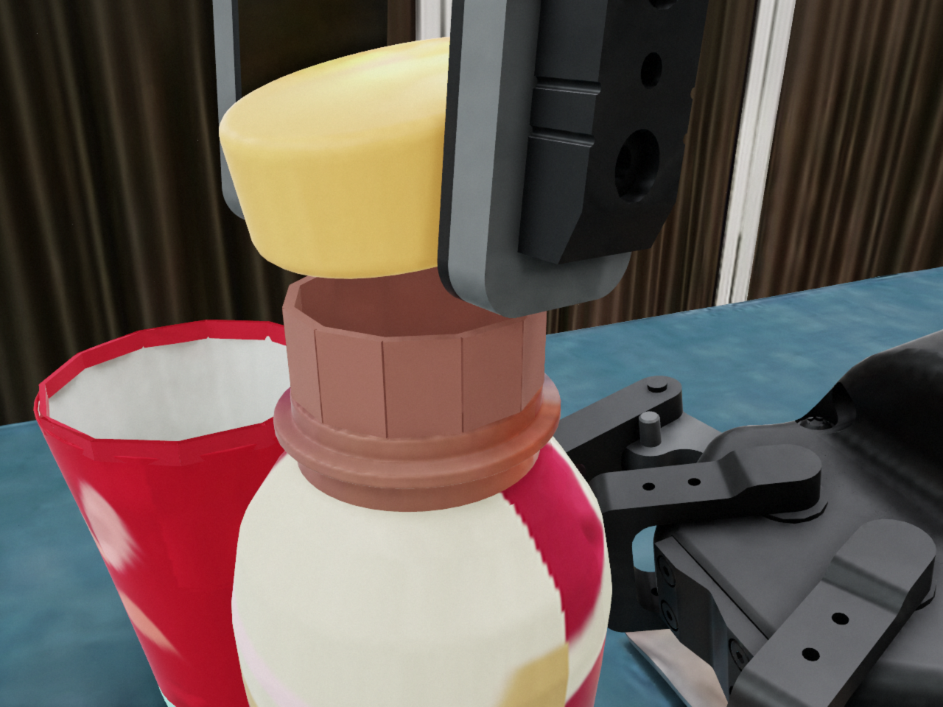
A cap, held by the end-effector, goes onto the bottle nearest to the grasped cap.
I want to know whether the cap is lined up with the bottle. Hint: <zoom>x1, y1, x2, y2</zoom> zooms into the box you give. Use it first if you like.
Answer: <zoom>210, 30, 660, 480</zoom>
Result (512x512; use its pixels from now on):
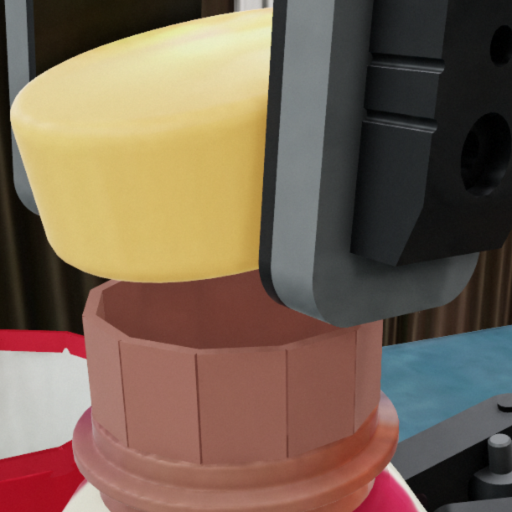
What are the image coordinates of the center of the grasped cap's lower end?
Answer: [227, 209]
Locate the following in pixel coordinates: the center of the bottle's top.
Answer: [234, 294]
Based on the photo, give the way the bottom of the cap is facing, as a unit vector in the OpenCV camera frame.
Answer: [0.16, 0.83, 0.53]
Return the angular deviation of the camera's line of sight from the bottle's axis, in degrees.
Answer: 70
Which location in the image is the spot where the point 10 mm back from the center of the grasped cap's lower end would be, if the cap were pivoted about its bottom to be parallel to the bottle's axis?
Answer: [224, 113]
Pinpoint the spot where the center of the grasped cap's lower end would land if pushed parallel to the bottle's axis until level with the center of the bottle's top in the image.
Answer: [229, 294]
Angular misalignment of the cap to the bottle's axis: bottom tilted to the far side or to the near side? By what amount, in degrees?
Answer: 7 degrees to the far side
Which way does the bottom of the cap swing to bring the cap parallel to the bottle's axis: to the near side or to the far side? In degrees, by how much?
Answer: 7 degrees to the near side
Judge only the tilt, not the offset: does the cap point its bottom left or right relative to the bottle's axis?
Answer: Right
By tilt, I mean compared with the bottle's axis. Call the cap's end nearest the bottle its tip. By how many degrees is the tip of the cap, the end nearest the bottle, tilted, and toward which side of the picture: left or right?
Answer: 10° to the right
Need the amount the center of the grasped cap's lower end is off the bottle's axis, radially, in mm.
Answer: 0.6
